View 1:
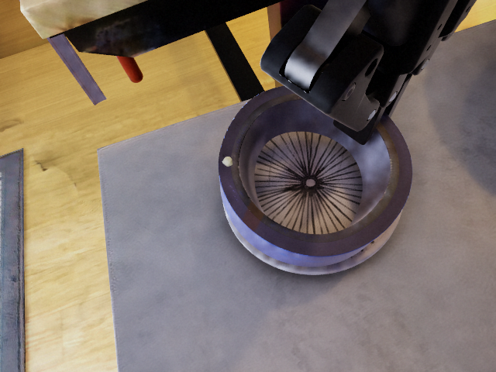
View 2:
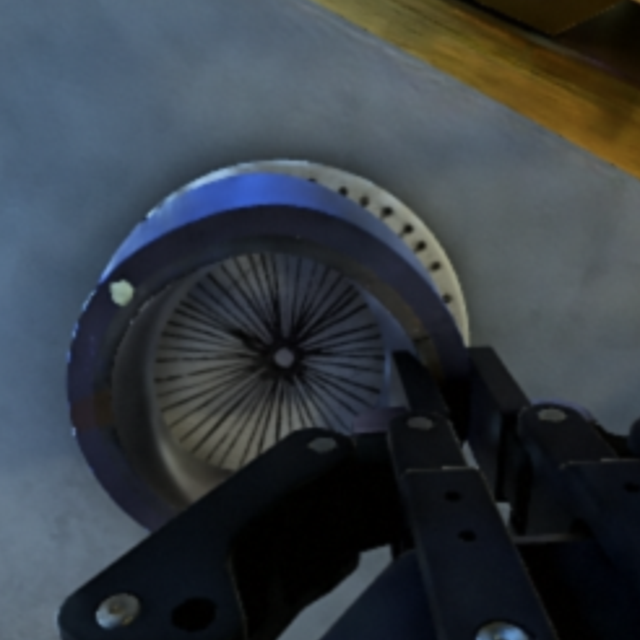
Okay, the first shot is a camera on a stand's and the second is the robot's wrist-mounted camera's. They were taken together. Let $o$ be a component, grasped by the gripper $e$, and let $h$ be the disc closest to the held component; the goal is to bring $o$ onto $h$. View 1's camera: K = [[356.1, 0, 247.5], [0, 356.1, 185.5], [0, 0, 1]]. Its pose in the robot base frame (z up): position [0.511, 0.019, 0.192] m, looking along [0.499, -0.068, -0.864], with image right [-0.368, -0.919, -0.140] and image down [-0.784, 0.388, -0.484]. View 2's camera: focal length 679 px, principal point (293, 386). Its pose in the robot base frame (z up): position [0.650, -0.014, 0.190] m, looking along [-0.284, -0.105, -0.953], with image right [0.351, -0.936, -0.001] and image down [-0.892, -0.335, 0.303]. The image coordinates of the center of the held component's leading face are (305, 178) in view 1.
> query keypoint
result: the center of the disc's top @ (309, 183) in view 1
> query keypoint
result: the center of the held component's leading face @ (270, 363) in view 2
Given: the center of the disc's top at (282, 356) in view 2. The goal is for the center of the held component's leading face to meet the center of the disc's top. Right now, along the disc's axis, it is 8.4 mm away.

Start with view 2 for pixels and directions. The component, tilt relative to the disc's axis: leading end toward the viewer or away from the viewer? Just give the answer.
toward

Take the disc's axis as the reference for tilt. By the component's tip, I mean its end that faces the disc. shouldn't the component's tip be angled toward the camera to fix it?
no

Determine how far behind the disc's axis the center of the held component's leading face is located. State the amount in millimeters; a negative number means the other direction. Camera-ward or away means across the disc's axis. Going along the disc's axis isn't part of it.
-0.3

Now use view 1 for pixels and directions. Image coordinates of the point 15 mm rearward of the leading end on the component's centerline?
(308, 167)

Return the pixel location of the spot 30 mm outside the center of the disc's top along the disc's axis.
(310, 154)

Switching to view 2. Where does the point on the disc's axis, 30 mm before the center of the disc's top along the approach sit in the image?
(279, 390)

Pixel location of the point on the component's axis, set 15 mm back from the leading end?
(268, 388)

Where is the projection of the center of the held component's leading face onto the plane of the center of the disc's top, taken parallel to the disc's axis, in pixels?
(271, 354)

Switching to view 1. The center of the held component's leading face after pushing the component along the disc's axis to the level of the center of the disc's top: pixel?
(305, 185)

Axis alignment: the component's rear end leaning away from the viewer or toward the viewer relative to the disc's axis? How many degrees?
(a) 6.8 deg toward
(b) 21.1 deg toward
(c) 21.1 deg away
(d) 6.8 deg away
a

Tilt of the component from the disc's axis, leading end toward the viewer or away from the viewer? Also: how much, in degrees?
6.8 deg away

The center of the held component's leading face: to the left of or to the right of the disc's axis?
left

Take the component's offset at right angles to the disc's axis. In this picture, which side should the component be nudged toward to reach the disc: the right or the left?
It should be nudged toward the right.
